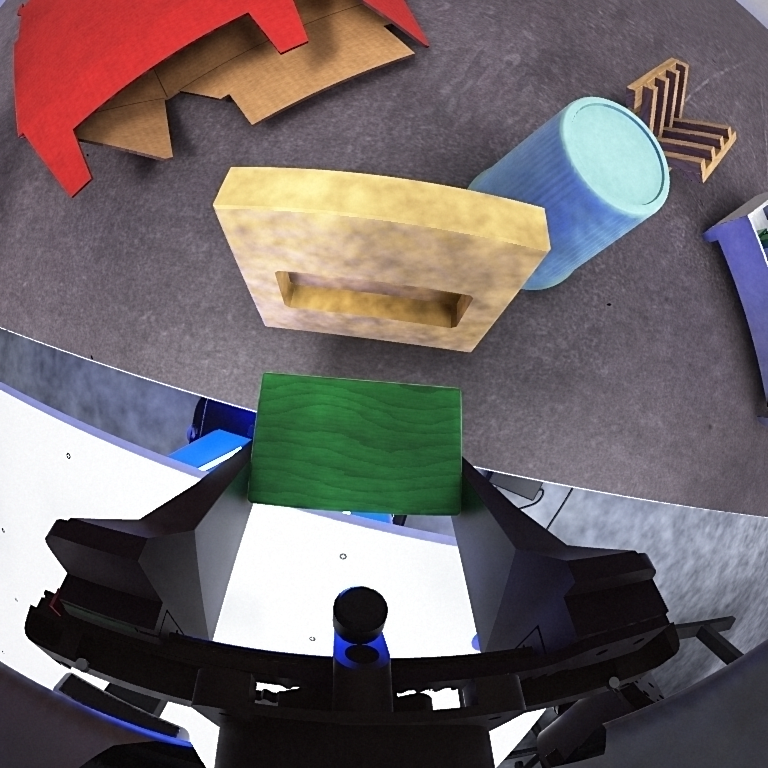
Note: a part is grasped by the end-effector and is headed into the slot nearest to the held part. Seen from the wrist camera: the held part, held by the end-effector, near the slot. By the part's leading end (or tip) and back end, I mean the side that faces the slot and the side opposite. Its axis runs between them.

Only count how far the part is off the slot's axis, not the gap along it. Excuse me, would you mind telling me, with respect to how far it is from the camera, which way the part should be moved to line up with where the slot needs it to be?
Nearer the camera
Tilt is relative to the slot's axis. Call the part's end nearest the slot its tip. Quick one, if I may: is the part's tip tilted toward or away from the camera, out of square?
Away
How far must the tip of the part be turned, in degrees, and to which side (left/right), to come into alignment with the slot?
3 degrees, right
